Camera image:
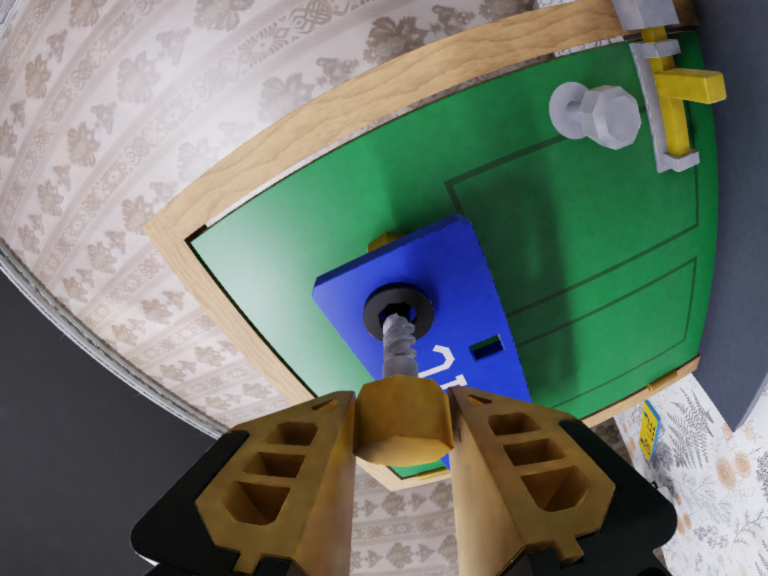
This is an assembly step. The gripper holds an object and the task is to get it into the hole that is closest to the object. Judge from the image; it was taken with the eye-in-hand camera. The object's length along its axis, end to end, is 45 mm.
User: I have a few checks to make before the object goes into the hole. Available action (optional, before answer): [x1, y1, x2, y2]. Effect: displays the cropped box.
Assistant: [330, 230, 500, 400]
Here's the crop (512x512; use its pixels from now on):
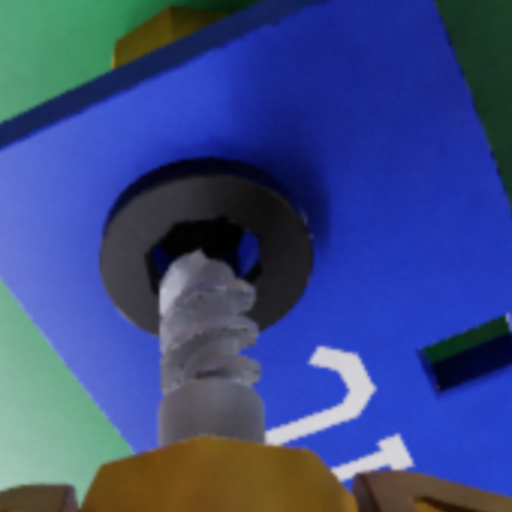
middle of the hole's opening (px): x=206, y=266
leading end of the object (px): x=206, y=275
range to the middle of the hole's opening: 11.2 cm
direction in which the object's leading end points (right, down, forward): [0.00, -0.68, 0.73]
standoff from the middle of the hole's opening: 2.0 mm
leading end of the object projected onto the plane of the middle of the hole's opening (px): x=205, y=264
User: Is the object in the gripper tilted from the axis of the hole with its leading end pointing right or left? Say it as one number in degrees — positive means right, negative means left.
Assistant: 1.0
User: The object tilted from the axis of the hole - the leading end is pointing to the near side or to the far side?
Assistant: near side
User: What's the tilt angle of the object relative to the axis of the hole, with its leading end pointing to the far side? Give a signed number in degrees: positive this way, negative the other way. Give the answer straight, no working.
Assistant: -11.3
